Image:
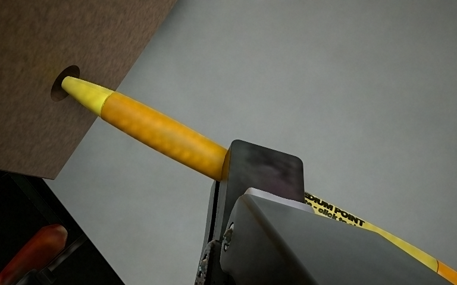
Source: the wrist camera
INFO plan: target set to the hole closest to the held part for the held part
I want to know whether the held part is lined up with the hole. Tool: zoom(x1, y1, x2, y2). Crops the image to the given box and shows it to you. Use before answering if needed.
zoom(10, 10, 170, 170)
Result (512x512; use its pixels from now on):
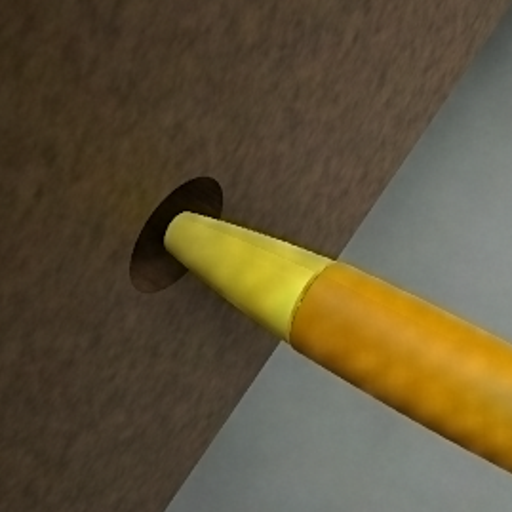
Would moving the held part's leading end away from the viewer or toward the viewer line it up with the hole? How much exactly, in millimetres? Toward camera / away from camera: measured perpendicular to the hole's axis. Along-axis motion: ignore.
1.7 mm away
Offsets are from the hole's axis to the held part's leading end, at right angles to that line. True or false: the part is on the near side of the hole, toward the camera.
True
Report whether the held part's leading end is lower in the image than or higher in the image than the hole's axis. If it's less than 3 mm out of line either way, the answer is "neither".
neither
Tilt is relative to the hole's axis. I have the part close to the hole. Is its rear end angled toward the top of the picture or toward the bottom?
Top
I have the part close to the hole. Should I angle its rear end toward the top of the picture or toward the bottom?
Bottom
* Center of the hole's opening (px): [177, 235]
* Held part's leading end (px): [176, 230]
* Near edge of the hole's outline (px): [149, 217]
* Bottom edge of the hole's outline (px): [139, 291]
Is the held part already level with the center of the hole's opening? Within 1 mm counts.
Yes
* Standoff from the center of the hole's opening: 0.4 mm
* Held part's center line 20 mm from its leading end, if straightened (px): [347, 339]
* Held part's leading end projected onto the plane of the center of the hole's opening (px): [172, 227]
